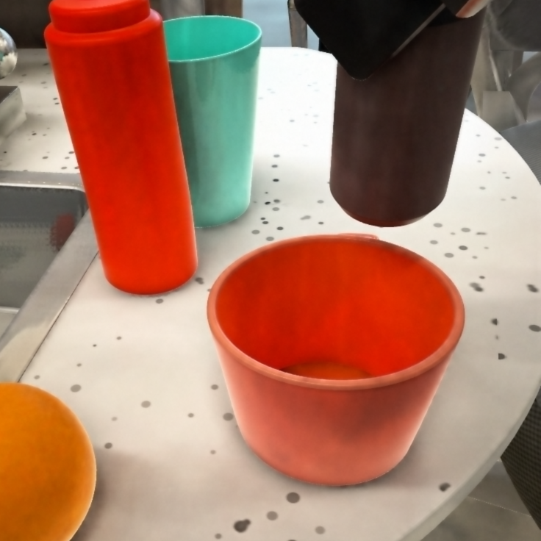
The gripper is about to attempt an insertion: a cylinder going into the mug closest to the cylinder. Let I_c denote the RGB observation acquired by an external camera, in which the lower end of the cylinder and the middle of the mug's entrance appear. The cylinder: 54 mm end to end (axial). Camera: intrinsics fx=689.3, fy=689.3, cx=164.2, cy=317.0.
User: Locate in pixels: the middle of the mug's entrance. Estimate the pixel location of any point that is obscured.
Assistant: [330, 300]
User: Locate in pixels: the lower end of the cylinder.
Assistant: [385, 197]
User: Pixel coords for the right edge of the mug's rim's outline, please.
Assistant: [454, 311]
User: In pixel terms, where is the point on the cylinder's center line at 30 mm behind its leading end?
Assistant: [400, 87]
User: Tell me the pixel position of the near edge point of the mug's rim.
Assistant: [319, 380]
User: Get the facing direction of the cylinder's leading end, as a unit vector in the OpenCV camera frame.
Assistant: [0.12, 0.67, 0.74]
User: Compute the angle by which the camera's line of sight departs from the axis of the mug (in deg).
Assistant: 52°
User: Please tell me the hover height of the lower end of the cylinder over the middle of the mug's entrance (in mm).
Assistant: 11.9 mm
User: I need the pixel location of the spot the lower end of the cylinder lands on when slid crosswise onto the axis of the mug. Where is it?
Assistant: [333, 258]
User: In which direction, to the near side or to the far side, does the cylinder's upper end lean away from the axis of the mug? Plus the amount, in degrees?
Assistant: Near side, 9°
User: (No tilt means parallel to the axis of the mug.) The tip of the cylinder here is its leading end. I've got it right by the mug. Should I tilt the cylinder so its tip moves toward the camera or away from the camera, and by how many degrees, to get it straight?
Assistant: Tip toward the camera, 9°
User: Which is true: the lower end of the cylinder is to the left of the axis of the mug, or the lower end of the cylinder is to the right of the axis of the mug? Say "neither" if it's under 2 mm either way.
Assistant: Right
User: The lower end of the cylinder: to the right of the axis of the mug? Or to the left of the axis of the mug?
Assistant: Right
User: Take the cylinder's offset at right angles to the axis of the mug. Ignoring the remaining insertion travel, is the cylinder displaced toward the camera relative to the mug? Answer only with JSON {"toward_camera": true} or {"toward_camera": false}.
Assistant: {"toward_camera": false}
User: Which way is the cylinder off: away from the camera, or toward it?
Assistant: away
